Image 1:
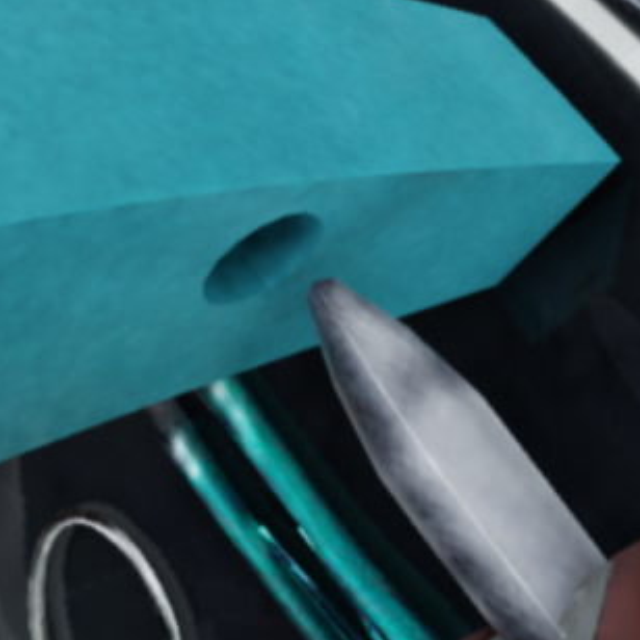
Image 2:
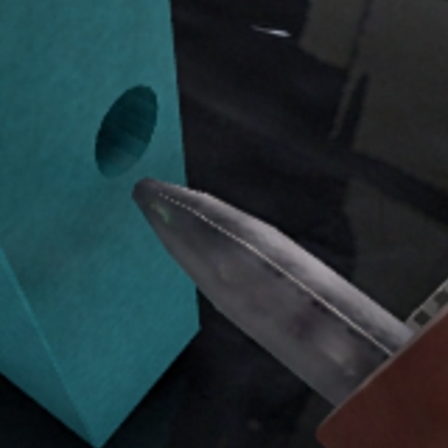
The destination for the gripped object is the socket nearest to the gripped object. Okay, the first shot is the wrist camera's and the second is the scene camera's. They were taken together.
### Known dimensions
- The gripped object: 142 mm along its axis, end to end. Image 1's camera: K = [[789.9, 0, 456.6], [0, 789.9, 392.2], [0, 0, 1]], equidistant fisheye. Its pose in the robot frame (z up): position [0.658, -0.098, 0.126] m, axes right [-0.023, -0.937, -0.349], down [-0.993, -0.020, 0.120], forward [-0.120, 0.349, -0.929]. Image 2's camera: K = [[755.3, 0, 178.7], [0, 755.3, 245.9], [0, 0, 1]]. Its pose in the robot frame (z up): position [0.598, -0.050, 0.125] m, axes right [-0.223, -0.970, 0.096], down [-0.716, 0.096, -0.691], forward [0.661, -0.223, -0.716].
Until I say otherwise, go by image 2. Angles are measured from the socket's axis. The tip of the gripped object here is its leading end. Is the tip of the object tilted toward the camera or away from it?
toward

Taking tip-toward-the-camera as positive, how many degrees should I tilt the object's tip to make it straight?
-3 degrees

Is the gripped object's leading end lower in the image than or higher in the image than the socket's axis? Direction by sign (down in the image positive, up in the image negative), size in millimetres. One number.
+4.4

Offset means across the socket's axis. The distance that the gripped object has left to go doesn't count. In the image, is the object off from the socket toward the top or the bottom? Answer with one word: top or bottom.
bottom

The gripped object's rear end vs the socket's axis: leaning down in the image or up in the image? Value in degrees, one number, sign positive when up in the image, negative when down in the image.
-7

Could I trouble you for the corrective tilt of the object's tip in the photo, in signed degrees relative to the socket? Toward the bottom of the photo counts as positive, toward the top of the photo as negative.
+7°

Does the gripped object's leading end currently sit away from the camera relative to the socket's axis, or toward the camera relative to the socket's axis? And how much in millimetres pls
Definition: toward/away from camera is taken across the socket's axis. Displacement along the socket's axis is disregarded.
Away, 4.1 mm

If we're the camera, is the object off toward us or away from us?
away from us

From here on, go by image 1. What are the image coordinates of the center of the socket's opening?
(264, 260)

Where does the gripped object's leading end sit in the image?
(313, 279)

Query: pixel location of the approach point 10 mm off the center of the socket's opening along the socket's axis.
(339, 360)

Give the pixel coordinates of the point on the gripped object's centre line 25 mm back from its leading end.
(496, 520)

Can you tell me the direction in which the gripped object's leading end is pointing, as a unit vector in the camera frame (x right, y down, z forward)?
[-0.61, -0.80, 0.00]

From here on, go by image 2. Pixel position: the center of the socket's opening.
(127, 132)

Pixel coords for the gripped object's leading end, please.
(134, 183)

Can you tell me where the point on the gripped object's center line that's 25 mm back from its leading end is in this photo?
(310, 324)

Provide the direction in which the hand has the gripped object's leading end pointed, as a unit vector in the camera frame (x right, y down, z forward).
[-0.73, -0.60, 0.32]

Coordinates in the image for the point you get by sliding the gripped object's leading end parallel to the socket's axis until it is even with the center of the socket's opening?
(122, 176)

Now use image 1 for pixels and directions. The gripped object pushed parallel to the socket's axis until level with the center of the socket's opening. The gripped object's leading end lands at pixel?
(302, 264)
